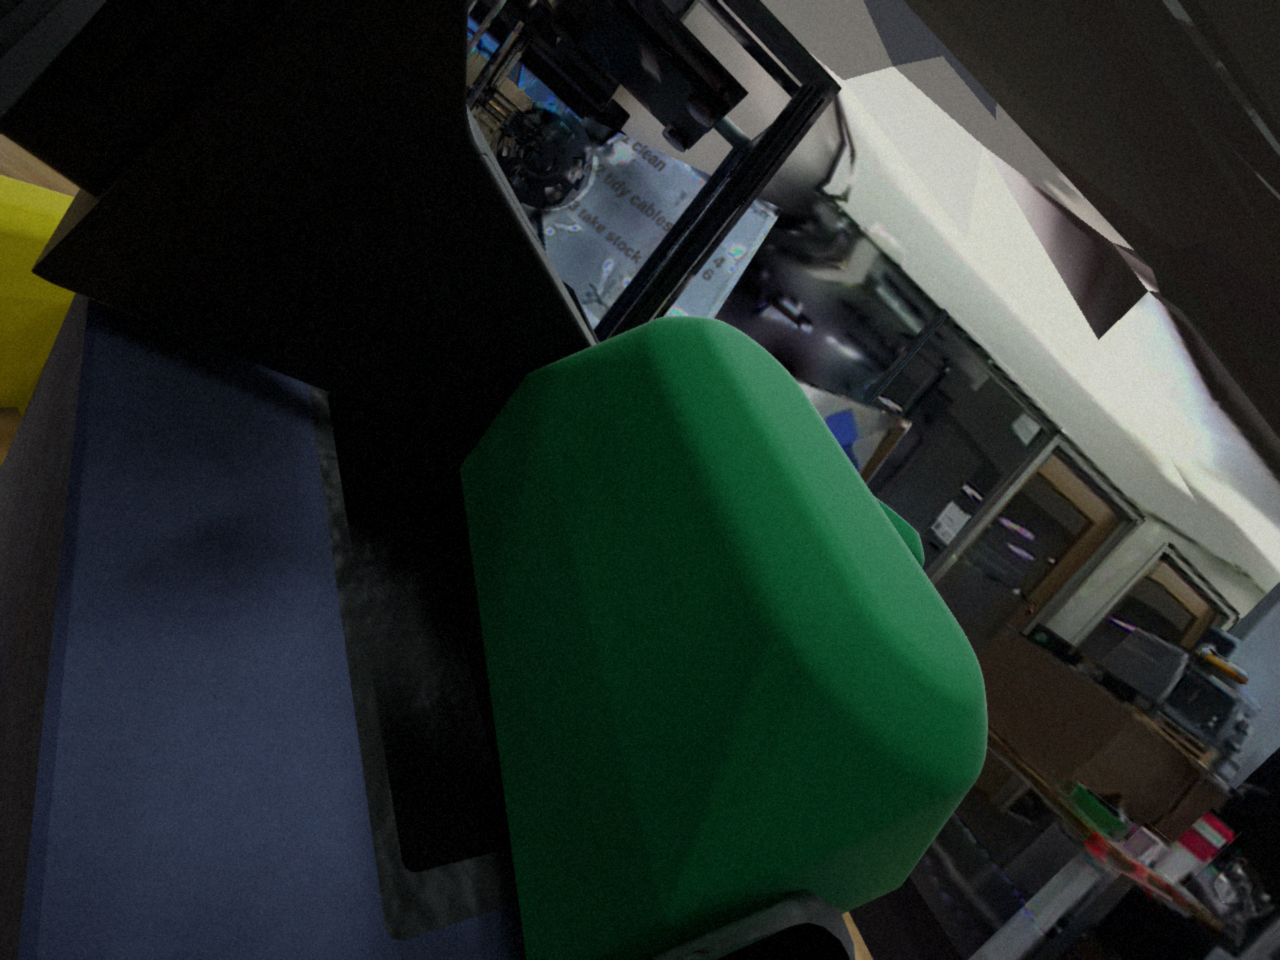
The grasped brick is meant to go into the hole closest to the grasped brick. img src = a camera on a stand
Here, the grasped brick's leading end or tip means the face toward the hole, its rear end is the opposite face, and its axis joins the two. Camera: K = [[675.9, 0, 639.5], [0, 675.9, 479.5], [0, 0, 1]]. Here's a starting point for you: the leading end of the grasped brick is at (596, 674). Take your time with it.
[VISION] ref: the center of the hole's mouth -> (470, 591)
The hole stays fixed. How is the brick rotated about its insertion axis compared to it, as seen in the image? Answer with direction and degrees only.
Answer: clockwise 9.0 degrees
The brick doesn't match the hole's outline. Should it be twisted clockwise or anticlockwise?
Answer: anticlockwise
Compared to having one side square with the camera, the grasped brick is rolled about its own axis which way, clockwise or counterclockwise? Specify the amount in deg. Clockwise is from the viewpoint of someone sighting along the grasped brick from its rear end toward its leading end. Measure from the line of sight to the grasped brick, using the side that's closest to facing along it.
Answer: 35.8° clockwise
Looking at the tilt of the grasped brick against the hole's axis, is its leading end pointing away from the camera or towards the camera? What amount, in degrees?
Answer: 3.0° away
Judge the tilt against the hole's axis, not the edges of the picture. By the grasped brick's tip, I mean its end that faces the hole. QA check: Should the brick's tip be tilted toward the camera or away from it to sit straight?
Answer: The tip should be tilted 3.0° toward the camera.
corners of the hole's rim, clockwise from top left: (326, 389), (505, 442), (631, 816), (404, 875)
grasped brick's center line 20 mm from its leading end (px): (696, 584)
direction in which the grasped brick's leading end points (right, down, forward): [-0.60, 0.65, 0.48]
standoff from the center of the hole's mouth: 9.1 mm
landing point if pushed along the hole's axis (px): (552, 706)
